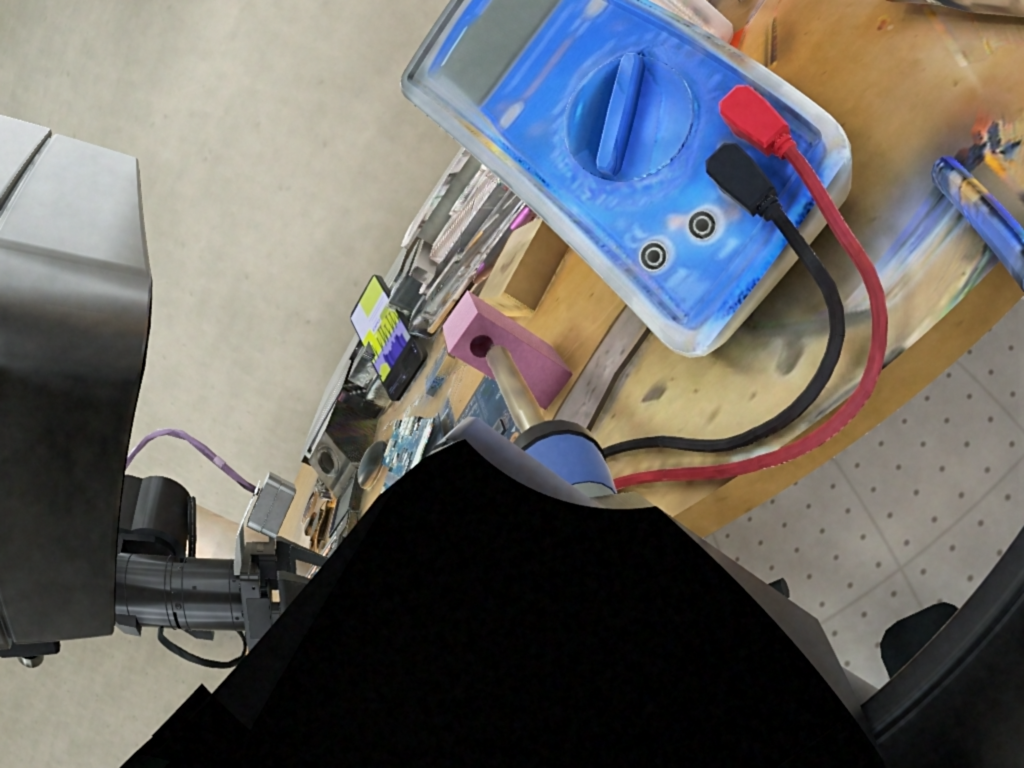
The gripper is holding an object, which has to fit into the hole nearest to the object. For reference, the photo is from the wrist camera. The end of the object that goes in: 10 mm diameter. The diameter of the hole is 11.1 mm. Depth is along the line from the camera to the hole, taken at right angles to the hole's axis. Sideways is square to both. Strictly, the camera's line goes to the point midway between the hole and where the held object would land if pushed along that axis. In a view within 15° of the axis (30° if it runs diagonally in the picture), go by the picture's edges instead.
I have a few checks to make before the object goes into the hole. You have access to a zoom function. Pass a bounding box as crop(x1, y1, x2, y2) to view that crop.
crop(450, 280, 550, 380)
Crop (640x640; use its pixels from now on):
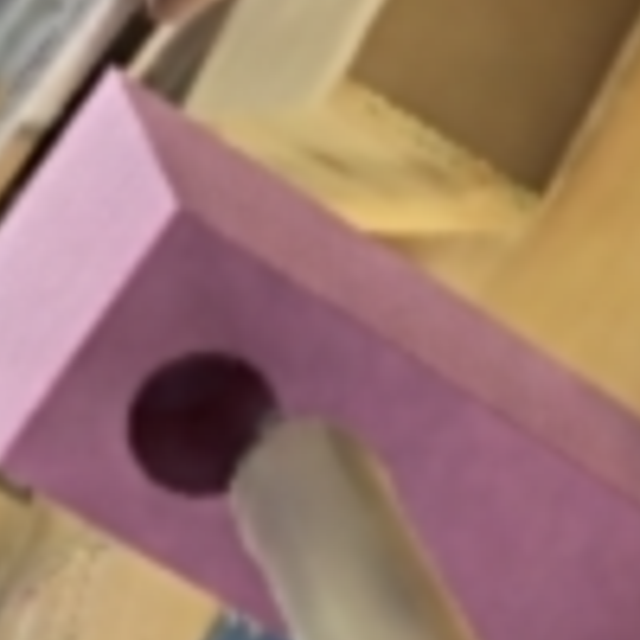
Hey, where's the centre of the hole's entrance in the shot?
[203, 424]
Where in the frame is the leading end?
[267, 412]
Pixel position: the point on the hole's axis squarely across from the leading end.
[208, 437]
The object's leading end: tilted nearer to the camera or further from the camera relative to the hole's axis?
Further
